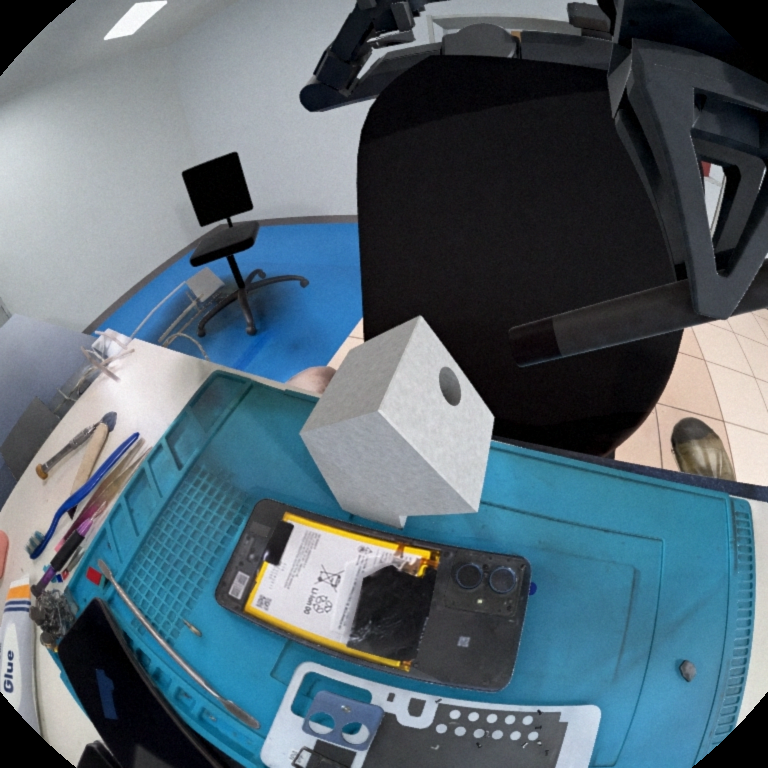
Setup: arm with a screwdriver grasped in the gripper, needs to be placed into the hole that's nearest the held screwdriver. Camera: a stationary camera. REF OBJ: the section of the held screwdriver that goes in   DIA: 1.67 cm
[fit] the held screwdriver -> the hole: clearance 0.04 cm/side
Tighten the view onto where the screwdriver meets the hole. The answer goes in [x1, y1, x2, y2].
[370, 190, 650, 470]
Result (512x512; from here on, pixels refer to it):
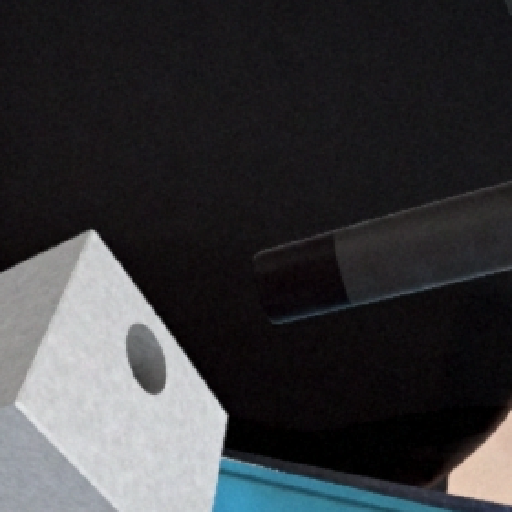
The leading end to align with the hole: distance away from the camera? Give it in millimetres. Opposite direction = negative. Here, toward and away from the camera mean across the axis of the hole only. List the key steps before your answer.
Leading end at (264, 288), hole at (147, 358)
Gap along the axis ≈ 29.9 mm
Pushed straight in, it lands at (155, 326)
Its miss has a component of 17.5 px farther from the camera
Scale that way ≈ 1.93 px/mm
Offset = 17.5 / 1.93 = 9.1 mm
So: -9.1
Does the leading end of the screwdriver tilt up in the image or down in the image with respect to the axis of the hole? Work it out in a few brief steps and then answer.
Leading end at (264, 288)
50 mm back along its center line: (478, 233)
If it were straight, that would be at (473, 215)
The difference has a component of 18.3 px down in the image
At about 4.95 px/mm, that's 18.3 / 4.95 = 3.7 mm
Its back end leans asin(3.7 / 50) = 4° that way, so its leading end points up in the image
So: up
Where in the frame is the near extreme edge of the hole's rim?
(129, 365)
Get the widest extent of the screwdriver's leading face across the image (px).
74 px
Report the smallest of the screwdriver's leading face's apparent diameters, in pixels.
19 px
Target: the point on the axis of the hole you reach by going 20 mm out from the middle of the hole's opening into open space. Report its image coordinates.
(222, 334)
